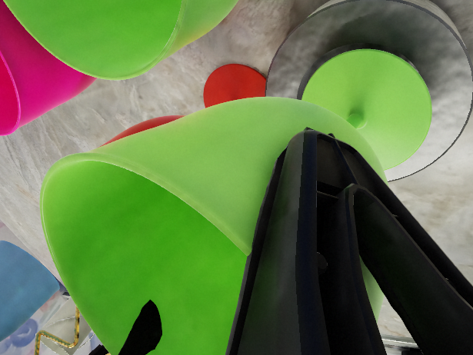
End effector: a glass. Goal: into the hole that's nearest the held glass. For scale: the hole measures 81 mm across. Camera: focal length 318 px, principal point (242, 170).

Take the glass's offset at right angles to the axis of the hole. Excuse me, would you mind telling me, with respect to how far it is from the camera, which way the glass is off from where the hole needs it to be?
Too near the camera

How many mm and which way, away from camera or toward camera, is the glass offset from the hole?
5.1 mm toward the camera.

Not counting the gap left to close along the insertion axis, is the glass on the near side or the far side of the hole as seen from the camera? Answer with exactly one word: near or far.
near

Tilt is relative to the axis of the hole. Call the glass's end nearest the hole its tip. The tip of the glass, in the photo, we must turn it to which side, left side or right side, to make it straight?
left

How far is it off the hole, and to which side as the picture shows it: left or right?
3.6 mm to the right

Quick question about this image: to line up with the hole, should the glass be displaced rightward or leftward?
It should be displaced leftward.

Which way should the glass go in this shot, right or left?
It should go left.

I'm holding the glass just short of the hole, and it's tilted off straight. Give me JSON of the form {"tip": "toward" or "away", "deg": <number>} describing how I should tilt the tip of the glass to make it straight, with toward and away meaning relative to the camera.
{"tip": "toward", "deg": 6}

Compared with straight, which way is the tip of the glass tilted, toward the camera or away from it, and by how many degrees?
Away from the camera, 6°
